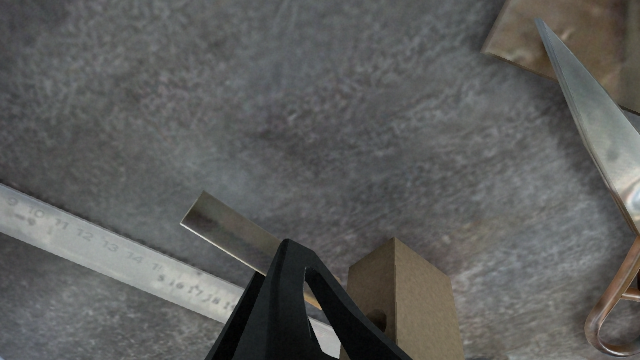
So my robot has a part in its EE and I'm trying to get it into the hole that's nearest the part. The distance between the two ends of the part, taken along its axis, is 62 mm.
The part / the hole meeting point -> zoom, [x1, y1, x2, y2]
[220, 150, 430, 360]
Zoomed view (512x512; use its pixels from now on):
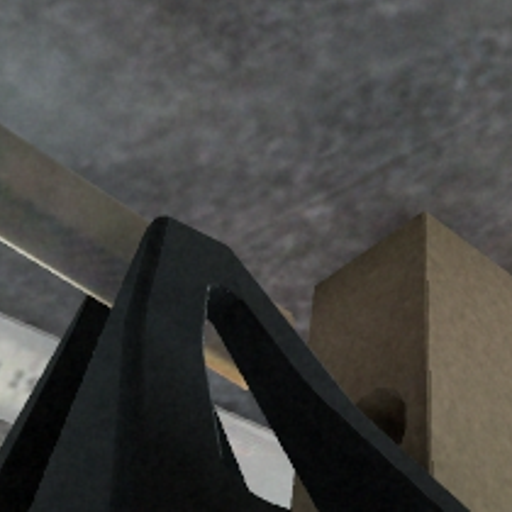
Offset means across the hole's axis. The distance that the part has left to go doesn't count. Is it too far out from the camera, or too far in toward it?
Too far out from the camera, 9.3 mm.
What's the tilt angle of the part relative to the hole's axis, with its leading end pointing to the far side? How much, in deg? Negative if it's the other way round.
0
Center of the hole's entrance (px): (368, 437)
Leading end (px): (267, 350)
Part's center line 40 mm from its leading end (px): (60, 221)
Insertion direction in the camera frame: [0.77, 0.58, 0.27]
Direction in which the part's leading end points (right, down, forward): [0.78, 0.57, 0.27]
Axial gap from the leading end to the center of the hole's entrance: 17.8 mm
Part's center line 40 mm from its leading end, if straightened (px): (61, 218)
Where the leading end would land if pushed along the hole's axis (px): (349, 403)
